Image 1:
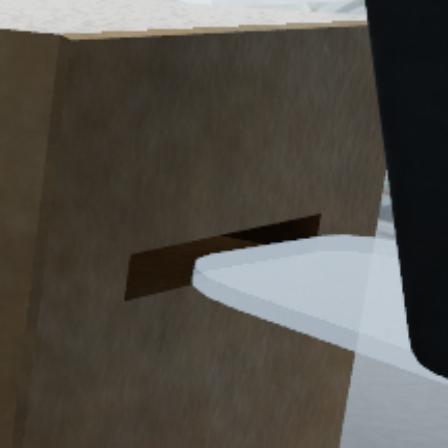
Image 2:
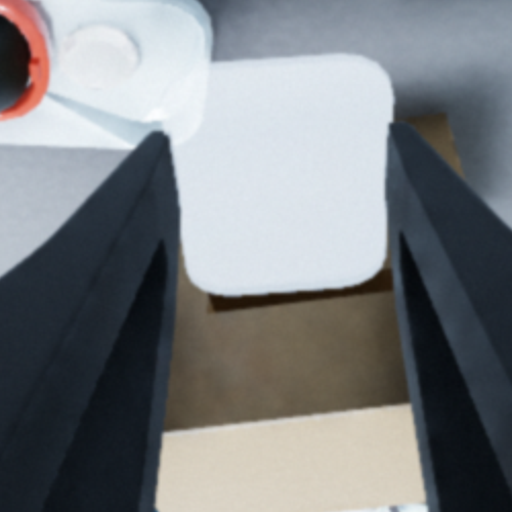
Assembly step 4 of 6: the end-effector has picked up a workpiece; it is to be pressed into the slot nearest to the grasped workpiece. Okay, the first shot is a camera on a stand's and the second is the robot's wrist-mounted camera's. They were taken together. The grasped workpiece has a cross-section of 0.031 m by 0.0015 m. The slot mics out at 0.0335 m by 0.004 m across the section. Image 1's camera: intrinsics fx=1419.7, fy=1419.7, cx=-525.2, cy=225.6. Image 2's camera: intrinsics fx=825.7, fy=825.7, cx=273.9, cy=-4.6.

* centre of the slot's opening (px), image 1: (229, 254)
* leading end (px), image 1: (265, 252)
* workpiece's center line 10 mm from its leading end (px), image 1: (381, 289)
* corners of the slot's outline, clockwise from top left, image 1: (130, 254), (321, 213), (314, 254), (124, 301)
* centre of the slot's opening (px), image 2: (308, 289)
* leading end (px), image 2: (287, 287)
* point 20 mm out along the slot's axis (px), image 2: (293, 218)
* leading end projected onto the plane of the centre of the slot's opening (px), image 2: (288, 292)
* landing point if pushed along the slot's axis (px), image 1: (248, 249)
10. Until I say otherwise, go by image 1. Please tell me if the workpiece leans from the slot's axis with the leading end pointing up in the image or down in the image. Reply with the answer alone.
up
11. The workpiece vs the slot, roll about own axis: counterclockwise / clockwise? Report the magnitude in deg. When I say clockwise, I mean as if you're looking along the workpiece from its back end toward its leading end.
counterclockwise, 1 degree
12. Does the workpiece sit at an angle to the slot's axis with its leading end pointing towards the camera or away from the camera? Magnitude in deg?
away, 4 degrees
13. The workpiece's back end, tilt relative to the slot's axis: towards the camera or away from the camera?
towards
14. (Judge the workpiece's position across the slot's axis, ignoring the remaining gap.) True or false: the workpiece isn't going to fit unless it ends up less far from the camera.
True
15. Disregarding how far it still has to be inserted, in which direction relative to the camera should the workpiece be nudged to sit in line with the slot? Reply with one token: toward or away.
toward
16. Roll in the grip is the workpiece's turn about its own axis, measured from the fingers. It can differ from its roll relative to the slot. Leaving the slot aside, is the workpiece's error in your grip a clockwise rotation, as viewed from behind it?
No
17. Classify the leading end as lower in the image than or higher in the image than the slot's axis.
higher
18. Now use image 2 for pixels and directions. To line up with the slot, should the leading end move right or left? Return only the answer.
right
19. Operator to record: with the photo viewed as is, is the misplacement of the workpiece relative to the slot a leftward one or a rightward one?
Leftward
